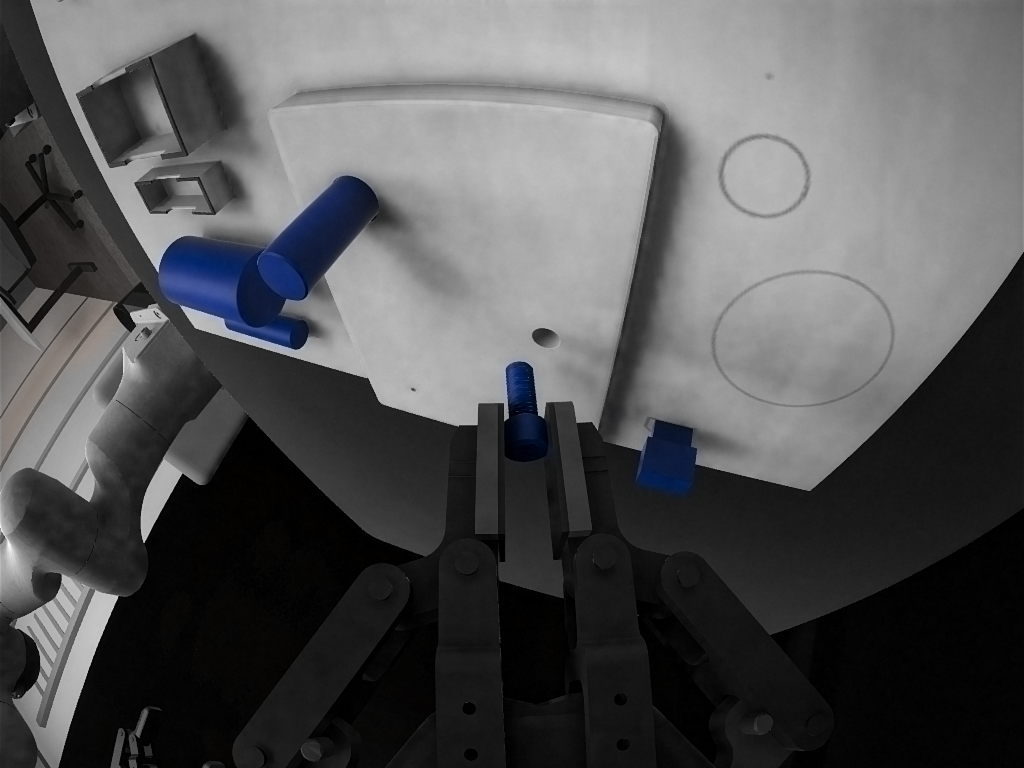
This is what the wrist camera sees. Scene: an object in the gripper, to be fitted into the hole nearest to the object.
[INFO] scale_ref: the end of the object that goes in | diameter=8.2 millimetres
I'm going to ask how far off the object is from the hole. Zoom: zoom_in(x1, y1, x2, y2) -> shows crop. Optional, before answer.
zoom_in(410, 260, 600, 450)
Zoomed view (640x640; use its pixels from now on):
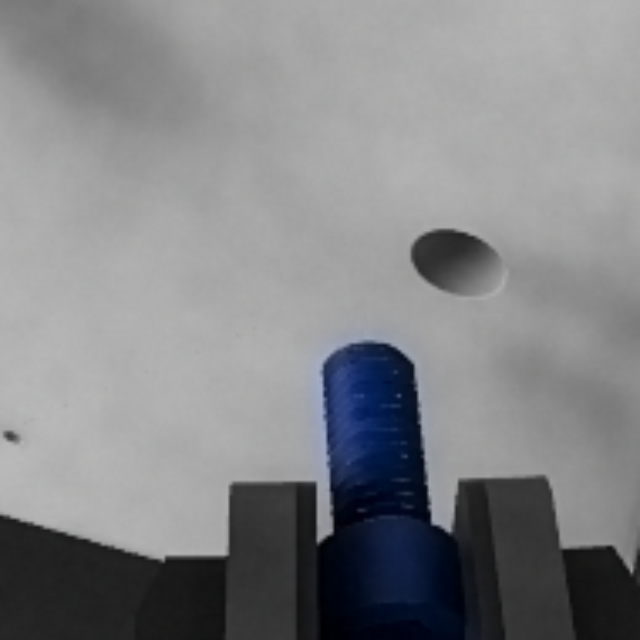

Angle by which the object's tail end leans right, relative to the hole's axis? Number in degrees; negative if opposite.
+20.7

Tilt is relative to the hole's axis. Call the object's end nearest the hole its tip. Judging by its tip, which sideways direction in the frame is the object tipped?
Left

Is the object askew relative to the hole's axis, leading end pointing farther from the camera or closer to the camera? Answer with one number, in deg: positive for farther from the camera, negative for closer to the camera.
+6.7

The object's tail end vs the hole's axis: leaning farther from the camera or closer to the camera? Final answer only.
closer

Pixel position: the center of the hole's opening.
(458, 265)

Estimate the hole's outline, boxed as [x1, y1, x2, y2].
[413, 231, 503, 298]

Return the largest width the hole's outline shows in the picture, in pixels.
96 px

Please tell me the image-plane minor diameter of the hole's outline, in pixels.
62 px

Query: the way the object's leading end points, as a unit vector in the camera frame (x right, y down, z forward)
[-0.06, -0.79, 0.61]

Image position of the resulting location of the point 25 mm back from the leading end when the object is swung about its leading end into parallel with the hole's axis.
(274, 605)

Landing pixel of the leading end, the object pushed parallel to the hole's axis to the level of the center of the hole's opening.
(414, 253)
